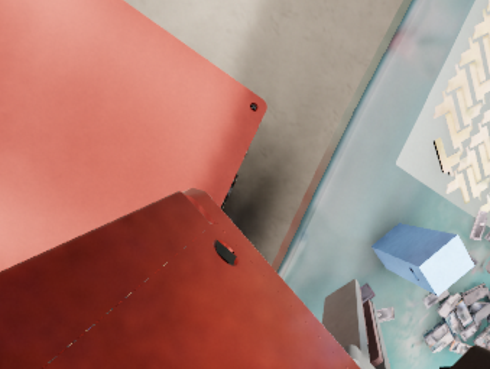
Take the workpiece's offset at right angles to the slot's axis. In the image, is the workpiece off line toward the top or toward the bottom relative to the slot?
Toward the top

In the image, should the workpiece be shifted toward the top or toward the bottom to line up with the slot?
Toward the bottom

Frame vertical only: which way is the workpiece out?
Toward the top
